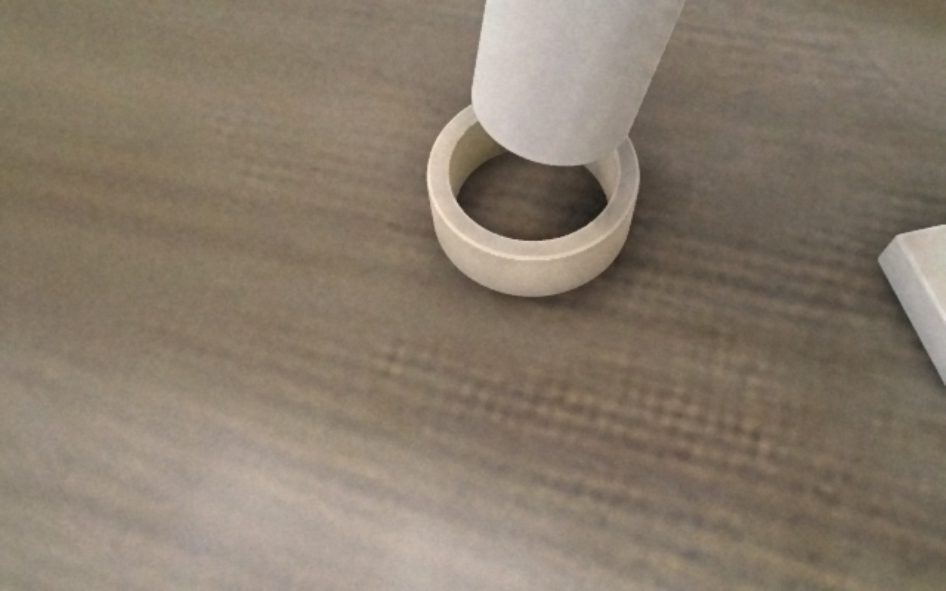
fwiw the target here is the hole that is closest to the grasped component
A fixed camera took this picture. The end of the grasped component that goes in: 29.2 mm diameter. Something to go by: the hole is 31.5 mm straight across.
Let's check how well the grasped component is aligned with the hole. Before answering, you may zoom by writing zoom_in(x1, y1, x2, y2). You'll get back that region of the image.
zoom_in(400, 0, 750, 350)
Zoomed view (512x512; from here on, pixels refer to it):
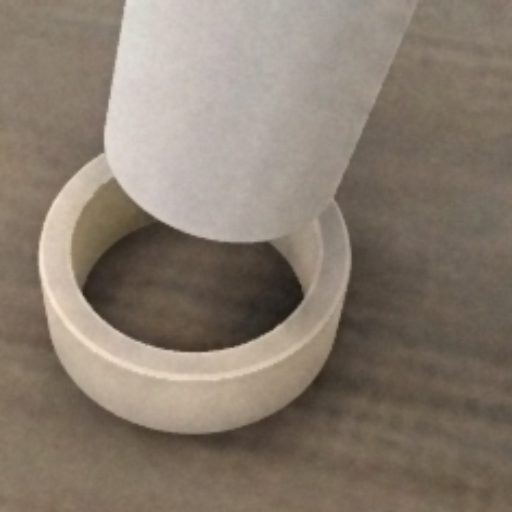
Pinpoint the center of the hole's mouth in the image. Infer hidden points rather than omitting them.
[193, 243]
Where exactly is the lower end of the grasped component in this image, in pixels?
[222, 151]
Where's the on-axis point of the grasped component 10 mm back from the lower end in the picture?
[240, 88]
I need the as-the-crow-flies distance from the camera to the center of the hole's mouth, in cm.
15.1 cm
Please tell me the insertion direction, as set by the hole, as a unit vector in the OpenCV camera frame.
[0.05, 0.46, 0.89]
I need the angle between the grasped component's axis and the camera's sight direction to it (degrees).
46 degrees
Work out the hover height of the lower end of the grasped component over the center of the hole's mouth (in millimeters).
13.5 mm
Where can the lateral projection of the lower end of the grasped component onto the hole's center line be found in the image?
[196, 176]
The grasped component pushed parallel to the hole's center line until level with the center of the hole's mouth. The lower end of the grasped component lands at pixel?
[217, 219]
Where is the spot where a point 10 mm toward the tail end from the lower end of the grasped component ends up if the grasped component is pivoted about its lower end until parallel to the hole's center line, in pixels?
[226, 91]
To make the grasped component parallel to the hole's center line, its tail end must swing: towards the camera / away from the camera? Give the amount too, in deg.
towards, 4 degrees
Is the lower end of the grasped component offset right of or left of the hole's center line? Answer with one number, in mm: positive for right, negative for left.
3.0
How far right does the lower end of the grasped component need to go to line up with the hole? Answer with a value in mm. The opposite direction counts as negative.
-3.0
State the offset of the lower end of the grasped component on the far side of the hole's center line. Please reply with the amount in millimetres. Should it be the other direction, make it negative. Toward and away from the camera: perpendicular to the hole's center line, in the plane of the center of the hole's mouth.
4.1
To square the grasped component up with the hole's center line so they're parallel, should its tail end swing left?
yes
